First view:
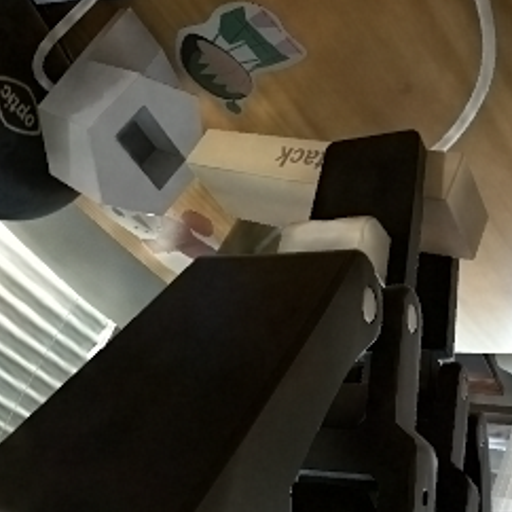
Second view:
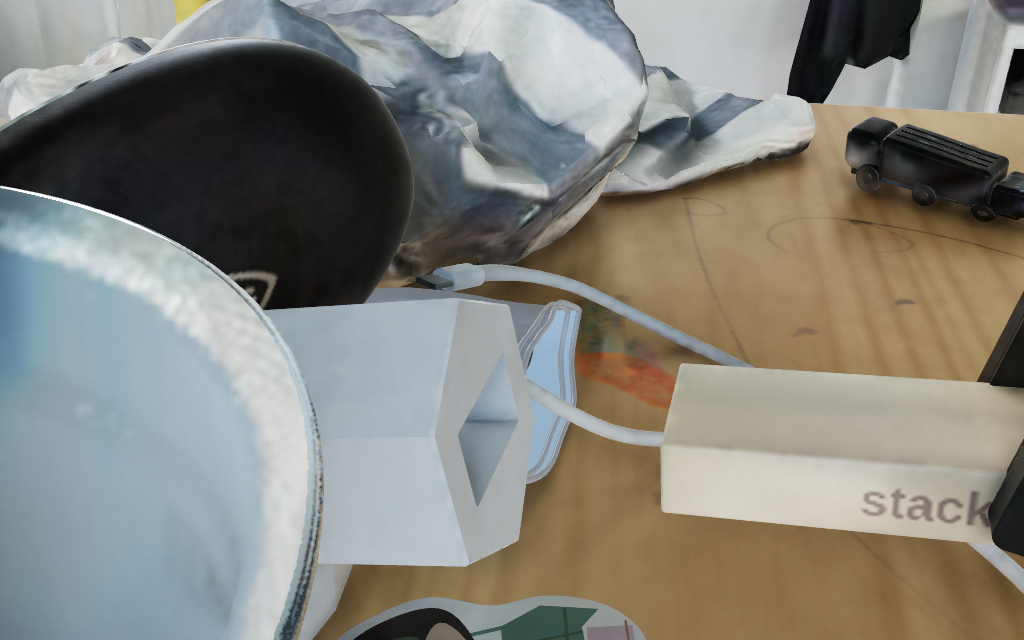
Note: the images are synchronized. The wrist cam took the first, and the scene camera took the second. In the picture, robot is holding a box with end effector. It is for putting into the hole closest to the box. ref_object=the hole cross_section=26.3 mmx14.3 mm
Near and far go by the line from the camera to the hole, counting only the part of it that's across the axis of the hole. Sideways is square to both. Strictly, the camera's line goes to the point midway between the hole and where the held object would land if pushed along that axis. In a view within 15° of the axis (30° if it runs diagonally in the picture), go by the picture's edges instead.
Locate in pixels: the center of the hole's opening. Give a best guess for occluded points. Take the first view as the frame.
[151, 148]

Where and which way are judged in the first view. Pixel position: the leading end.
[218, 173]

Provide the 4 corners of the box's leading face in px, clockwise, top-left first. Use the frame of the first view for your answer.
[208, 127], [249, 183], [228, 216], [183, 161]

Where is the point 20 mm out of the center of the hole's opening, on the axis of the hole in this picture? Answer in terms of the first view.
[189, 163]

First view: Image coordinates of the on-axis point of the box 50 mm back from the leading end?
[370, 197]

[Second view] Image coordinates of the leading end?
[670, 434]

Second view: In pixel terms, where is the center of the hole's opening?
[490, 426]

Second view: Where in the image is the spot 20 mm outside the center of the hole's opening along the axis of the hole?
[605, 424]

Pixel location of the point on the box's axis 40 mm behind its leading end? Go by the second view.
[938, 456]

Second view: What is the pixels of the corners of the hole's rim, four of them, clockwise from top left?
[503, 351], [519, 419], [477, 508], [457, 434]

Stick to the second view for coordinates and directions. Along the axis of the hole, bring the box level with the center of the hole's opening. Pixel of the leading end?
[489, 437]

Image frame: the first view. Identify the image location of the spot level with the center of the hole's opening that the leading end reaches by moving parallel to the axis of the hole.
[156, 149]

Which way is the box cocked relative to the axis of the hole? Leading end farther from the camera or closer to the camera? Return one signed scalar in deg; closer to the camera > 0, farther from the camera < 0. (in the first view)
2

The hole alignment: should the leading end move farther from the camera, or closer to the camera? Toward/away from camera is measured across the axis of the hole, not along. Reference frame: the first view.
Closer

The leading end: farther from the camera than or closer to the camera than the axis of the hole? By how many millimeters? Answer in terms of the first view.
Farther, 2.0 mm

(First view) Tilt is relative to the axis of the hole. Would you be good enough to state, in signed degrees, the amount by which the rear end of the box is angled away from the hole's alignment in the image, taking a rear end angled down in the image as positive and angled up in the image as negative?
-7°

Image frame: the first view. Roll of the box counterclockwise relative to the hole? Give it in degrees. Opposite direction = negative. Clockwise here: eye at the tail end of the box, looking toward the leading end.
0
